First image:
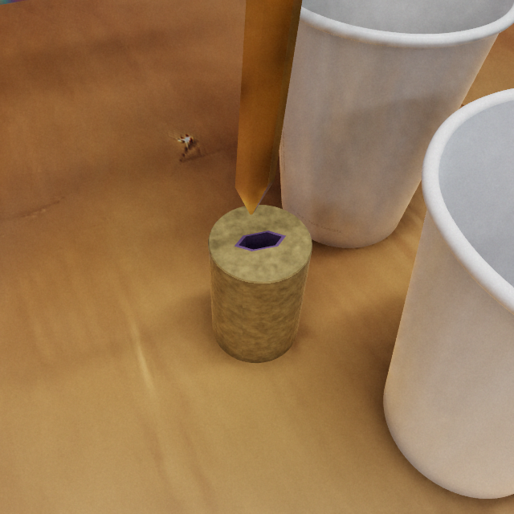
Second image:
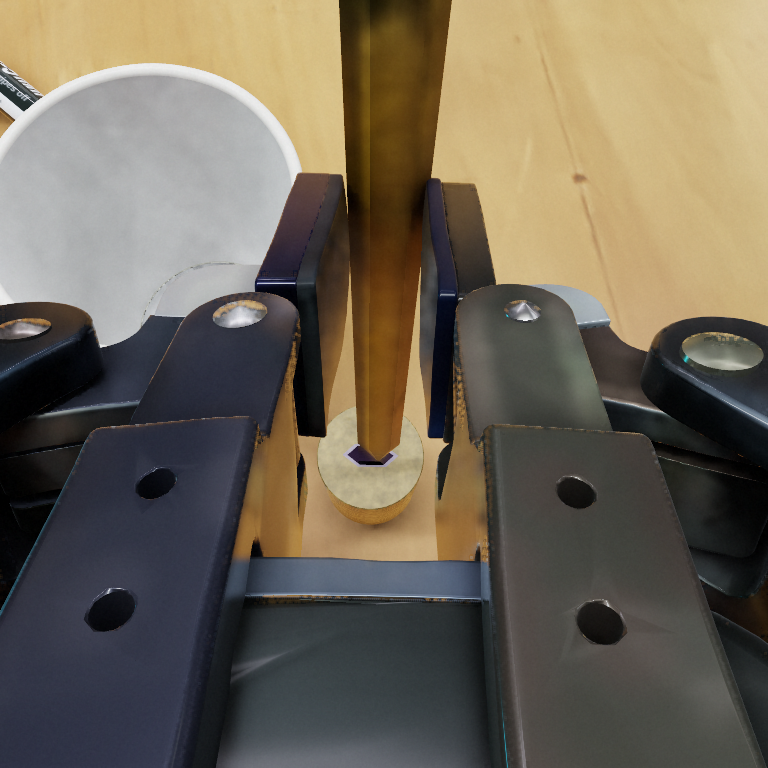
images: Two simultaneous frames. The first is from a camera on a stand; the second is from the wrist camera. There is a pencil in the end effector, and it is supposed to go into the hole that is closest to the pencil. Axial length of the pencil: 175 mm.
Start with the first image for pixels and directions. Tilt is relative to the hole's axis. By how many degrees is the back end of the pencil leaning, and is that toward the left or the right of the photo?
2.5°, toward the right.

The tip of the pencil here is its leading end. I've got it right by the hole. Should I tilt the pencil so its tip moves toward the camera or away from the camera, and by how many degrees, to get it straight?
Tip toward the camera, 7.5°

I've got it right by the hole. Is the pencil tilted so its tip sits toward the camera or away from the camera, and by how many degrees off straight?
Tip away from the camera, 7.5°

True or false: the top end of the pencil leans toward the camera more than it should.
True

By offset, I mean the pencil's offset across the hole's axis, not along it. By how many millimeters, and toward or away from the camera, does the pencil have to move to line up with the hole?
2.3 mm toward the camera.

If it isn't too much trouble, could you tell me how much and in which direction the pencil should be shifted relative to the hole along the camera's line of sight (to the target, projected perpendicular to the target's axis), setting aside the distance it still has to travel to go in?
2.3 mm toward the camera

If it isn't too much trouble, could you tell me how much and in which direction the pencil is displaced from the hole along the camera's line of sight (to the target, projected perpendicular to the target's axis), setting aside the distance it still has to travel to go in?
2.3 mm away from the camera

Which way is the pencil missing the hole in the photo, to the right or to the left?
It's missing it to the left.

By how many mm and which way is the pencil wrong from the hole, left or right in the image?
3.4 mm left
